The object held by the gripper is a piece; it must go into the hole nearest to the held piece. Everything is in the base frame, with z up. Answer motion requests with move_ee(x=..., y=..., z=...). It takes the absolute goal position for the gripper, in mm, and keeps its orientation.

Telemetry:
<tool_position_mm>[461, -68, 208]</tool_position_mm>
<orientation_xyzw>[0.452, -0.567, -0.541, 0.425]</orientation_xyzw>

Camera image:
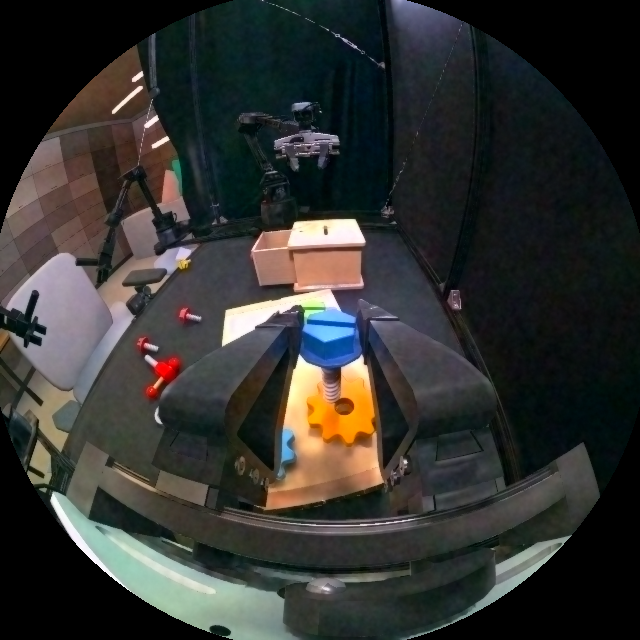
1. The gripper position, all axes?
[461, -68, 208]
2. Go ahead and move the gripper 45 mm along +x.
move_ee(x=506, y=-68, z=208)
